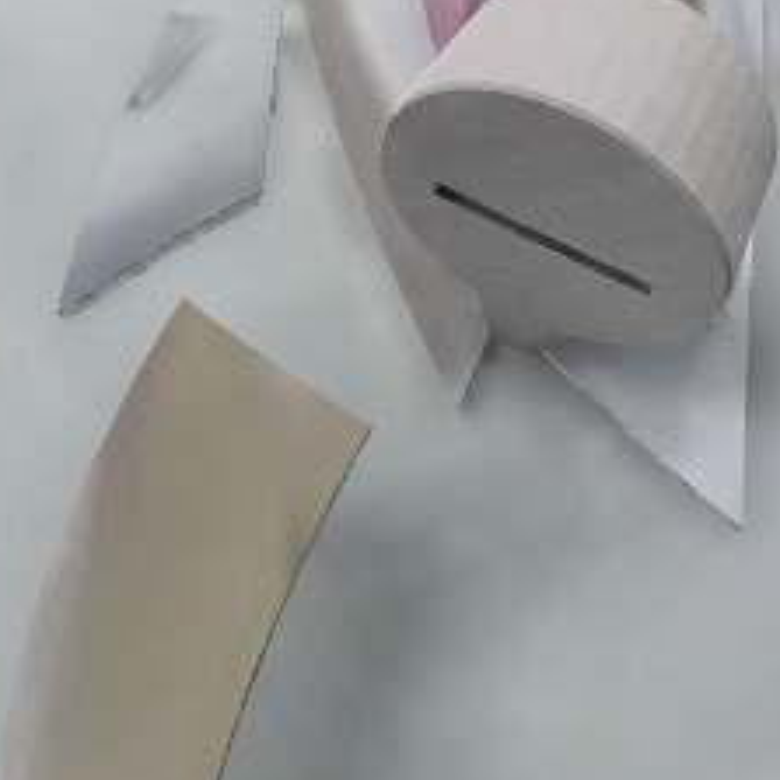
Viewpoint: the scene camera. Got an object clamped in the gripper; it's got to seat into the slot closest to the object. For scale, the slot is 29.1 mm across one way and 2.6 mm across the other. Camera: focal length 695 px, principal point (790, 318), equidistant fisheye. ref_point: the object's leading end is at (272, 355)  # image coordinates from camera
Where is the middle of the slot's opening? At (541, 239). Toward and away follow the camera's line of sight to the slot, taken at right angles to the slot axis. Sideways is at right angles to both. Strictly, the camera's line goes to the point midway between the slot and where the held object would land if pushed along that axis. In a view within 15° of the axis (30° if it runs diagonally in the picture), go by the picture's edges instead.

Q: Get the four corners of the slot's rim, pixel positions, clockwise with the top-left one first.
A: (435, 181), (656, 287), (649, 296), (434, 193)
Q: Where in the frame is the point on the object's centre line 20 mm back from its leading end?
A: (185, 527)
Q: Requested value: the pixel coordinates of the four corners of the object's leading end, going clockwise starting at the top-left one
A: (183, 296), (375, 416), (378, 419), (187, 301)
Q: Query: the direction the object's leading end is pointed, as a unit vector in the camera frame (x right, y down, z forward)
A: [0.31, -0.82, 0.48]
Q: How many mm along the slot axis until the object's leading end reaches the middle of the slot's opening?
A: 26.5 mm
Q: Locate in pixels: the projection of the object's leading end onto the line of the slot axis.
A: (441, 444)
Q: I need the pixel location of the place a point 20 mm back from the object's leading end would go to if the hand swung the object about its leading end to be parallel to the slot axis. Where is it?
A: (188, 531)
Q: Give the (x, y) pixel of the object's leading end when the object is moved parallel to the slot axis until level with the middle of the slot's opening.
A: (393, 164)
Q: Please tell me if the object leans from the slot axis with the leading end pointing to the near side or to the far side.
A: Near side
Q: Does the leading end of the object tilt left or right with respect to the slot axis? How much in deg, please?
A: 2° right
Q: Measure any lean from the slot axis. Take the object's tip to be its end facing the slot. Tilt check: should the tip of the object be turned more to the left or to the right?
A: left
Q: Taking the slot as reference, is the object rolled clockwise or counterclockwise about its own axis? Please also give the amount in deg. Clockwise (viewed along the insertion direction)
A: 5° counterclockwise
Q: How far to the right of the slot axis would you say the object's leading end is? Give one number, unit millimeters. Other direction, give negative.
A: -20.0
